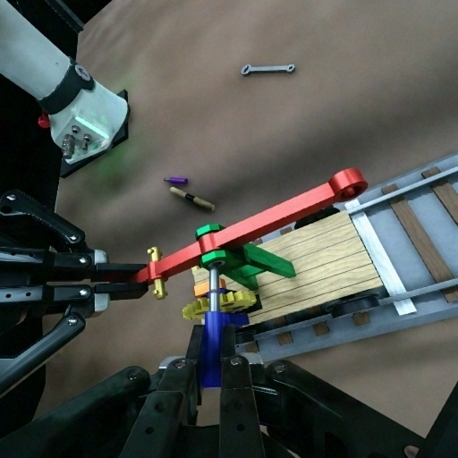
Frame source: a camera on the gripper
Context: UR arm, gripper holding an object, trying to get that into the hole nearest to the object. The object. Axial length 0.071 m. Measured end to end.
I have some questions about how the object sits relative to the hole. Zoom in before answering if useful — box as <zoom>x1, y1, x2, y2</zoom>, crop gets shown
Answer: <zoom>170, 250, 270, 350</zoom>
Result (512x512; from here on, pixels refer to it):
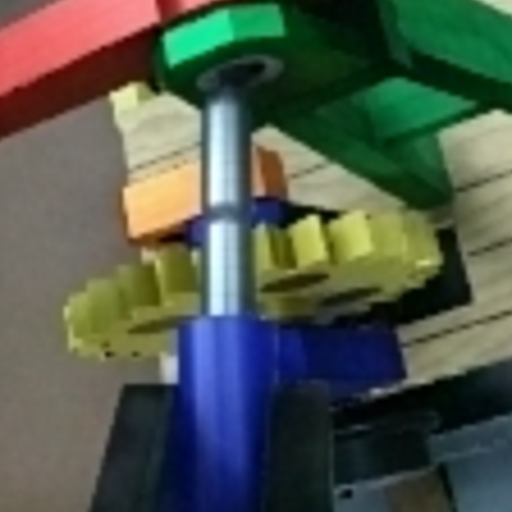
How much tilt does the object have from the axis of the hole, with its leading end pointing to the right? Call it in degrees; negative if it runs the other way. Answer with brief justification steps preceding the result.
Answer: Leading end at [226, 91]
50 mm back along its center line: [229, 490]
If it were straight, that would be at [308, 482]
The difference has a component of 78.2 px to the left
At about 8.57 px/mm, that's 78.2 / 8.57 = 9.1 mm
Its tail end leans asin(9.1 / 50) = 10° that way, so its leading end points to the right
=> 10
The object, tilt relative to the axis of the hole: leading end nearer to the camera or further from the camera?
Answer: Further
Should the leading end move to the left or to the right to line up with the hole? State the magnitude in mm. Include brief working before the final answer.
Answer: Leading end at [226, 91], hole at [240, 73]
Gap along the axis ≈ 1.5 mm
Pushed straight in, it lands at [224, 81]
Its miss has a component of 17.3 px to the left
Scale that way ≈ 7.39 px/mm
Offset = 17.3 / 7.39 = 2.3 mm
=> 2.3 mm right
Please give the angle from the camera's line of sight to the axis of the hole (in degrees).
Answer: 70
